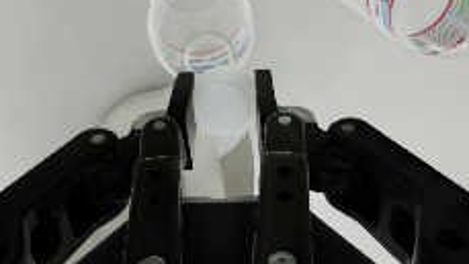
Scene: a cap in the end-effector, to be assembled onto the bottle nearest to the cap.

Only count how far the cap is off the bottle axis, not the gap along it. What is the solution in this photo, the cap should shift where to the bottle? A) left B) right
A
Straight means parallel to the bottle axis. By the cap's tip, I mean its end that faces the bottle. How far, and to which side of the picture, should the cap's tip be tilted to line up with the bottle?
8° to the left
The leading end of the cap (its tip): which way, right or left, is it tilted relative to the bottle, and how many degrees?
Right, 8°
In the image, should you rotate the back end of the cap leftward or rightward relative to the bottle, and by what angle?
Rightward, 8°
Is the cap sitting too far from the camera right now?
Yes
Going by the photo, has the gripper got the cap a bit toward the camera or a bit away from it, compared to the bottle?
A bit away from the camera, 2.9 mm.
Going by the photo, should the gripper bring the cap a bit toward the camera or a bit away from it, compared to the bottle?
A bit toward the camera, 2.9 mm.
